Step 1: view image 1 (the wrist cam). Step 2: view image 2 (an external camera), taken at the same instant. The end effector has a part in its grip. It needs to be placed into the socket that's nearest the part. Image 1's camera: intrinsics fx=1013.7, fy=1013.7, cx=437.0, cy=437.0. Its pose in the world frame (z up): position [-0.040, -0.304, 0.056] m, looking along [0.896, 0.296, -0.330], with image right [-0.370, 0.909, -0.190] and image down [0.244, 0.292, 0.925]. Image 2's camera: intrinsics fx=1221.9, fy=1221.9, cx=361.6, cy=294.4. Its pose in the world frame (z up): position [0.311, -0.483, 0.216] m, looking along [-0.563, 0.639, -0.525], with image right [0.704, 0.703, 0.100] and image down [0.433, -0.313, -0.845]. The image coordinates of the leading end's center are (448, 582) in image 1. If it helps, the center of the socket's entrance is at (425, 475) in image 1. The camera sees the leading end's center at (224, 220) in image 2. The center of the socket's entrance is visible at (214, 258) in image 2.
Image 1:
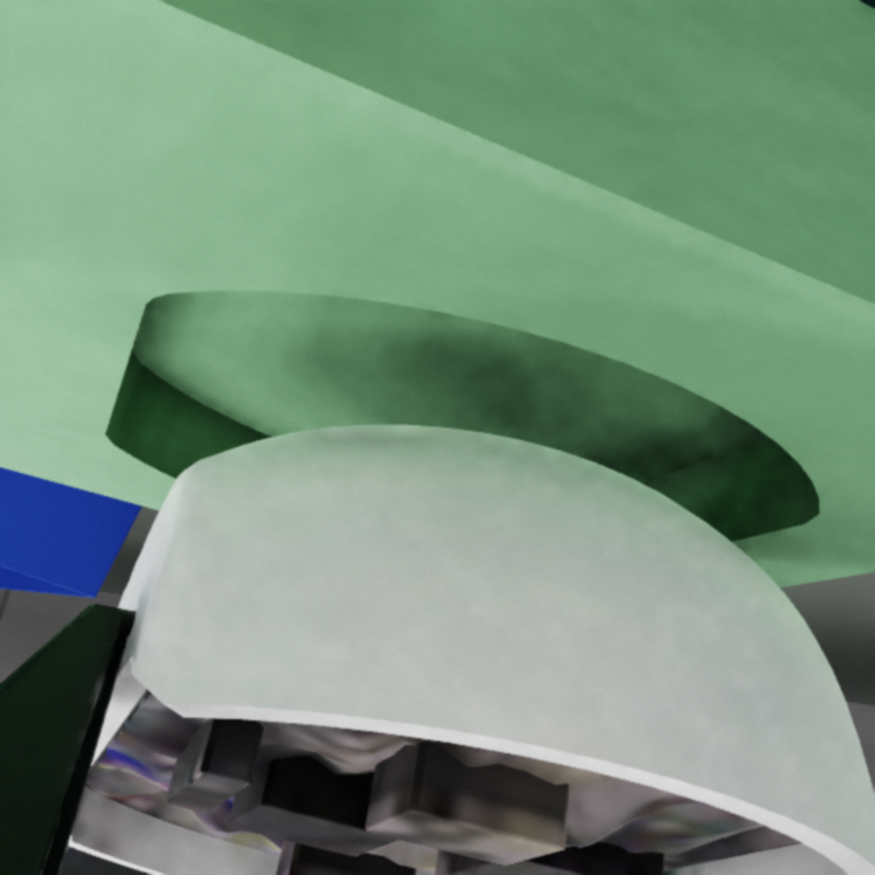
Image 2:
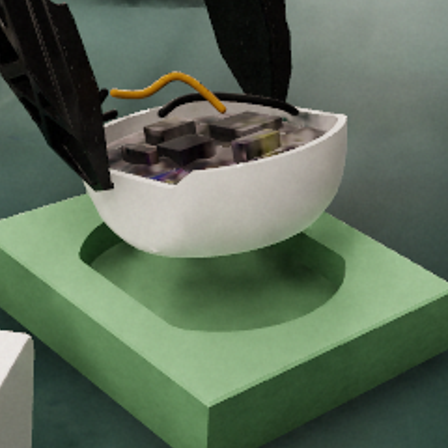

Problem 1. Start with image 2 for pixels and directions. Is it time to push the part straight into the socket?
No. Tilt the part's tail end 11° to the right and 9° nearer to the camera, pivoting on its leading end. Shift the part 3 mm to the left and 4 mm nearer to the camera. Then slide it straight in.
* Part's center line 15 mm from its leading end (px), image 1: (428, 718)
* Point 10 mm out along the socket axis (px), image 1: (407, 562)
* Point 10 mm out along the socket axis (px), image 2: (215, 229)
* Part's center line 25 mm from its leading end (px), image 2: (211, 142)
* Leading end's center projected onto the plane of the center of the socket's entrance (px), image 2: (222, 252)
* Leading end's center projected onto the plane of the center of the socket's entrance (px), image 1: (466, 484)
